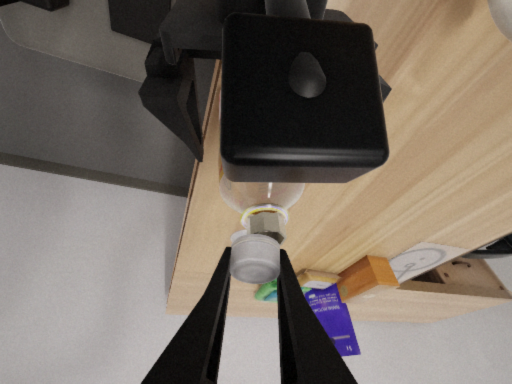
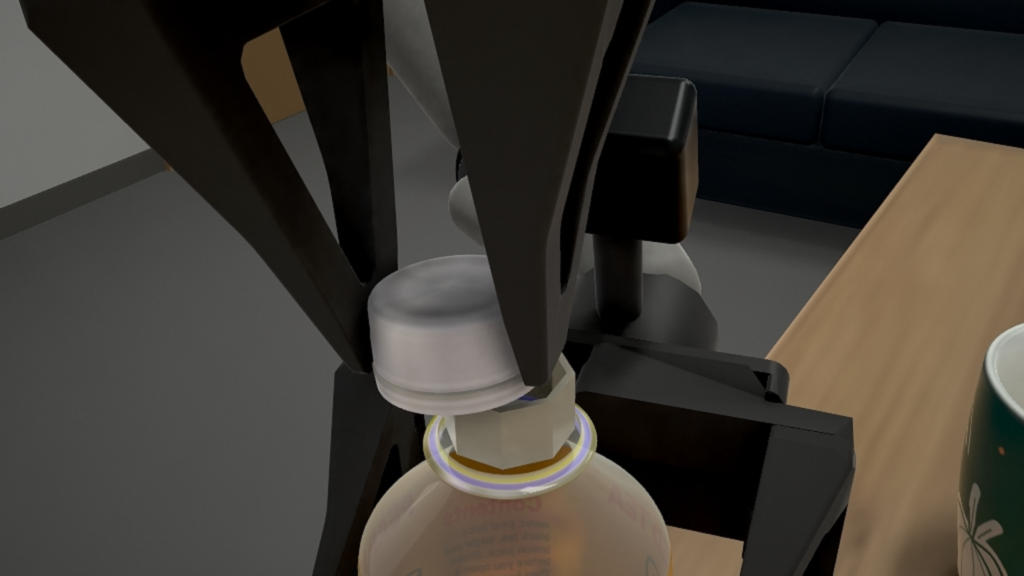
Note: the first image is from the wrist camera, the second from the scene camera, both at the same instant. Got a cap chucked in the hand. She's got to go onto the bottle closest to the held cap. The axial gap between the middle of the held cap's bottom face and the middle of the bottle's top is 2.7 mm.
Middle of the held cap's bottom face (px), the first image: (255, 248)
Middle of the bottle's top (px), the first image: (266, 240)
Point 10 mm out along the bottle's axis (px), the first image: (268, 255)
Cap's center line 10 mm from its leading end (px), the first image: (255, 263)
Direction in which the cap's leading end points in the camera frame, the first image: [0.03, -0.69, 0.72]
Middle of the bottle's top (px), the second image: (507, 371)
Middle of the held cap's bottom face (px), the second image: (461, 368)
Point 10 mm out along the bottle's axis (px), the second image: (505, 323)
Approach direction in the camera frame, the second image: [0.03, 0.86, 0.50]
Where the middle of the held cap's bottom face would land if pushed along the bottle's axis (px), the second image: (462, 381)
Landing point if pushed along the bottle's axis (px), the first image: (255, 244)
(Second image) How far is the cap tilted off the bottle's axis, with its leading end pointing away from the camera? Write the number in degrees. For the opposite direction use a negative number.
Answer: -6
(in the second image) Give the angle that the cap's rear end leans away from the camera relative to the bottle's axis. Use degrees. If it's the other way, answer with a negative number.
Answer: 6
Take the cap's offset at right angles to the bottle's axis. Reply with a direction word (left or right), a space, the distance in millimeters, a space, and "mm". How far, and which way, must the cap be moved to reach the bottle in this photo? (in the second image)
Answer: right 8.0 mm
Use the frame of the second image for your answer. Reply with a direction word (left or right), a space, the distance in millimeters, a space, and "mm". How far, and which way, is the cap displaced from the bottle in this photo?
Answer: left 8.0 mm
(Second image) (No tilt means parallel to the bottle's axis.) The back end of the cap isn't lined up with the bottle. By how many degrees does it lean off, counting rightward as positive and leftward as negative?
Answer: -3°
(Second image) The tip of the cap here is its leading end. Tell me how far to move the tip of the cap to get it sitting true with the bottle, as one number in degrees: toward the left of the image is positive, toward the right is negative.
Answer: 3°
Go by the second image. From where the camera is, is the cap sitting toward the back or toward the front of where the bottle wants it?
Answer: front
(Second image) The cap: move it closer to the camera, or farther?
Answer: Farther
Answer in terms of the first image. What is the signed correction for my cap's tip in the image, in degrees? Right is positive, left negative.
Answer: -4°
